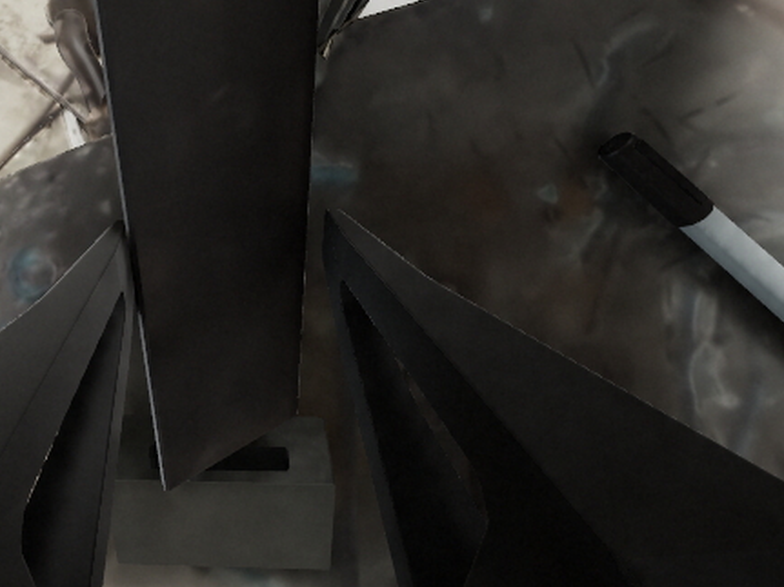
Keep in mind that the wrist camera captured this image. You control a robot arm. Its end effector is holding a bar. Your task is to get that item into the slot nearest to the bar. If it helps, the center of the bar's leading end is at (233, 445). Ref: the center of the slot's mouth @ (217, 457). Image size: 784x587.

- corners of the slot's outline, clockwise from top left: (149, 444), (287, 447), (290, 471), (145, 468)
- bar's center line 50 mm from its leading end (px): (229, 329)
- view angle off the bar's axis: 28°
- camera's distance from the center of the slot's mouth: 20.7 cm
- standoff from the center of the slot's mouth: 23.4 mm
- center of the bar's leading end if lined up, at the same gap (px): (214, 407)
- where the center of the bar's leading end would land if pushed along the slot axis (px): (235, 497)
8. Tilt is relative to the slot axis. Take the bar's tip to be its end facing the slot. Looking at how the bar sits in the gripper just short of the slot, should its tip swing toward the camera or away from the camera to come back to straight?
Its tip should swing 6° toward the camera.
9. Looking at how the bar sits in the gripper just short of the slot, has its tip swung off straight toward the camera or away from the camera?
Its tip has swung 6° away from the camera.
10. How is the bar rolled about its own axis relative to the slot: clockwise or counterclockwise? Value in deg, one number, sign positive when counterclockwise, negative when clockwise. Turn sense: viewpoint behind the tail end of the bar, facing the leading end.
29
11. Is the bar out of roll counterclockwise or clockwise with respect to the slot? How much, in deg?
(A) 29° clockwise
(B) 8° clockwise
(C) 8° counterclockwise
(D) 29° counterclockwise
D
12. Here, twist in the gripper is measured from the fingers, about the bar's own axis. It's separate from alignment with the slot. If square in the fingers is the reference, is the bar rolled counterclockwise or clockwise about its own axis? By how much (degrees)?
counterclockwise, 25°
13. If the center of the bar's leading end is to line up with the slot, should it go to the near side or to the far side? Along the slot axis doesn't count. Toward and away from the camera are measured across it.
far side
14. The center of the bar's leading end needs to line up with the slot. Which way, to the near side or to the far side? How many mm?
far side, 11.8 mm
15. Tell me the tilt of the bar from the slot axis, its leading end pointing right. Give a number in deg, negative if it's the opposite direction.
0
